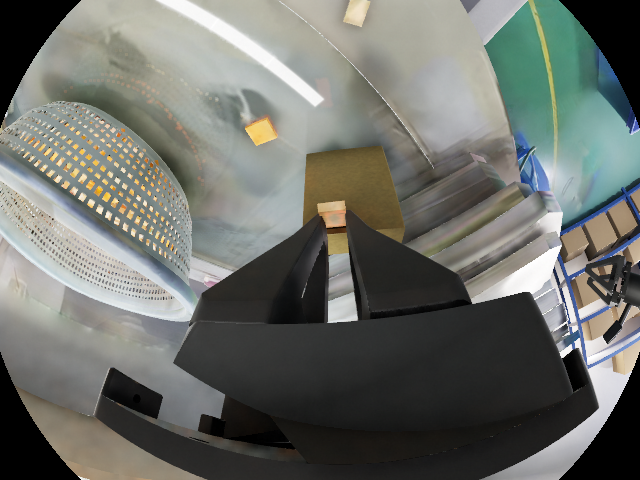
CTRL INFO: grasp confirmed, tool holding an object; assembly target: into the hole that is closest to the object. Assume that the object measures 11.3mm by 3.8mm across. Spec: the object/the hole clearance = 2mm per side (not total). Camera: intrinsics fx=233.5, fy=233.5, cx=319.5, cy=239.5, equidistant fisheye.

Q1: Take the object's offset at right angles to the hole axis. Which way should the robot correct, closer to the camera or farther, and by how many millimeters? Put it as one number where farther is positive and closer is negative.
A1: +2 mm

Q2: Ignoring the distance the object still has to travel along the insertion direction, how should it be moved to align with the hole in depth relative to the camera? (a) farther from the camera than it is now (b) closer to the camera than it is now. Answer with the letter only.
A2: a

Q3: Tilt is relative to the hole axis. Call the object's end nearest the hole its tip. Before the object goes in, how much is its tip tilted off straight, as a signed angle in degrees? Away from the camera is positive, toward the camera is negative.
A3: +21°
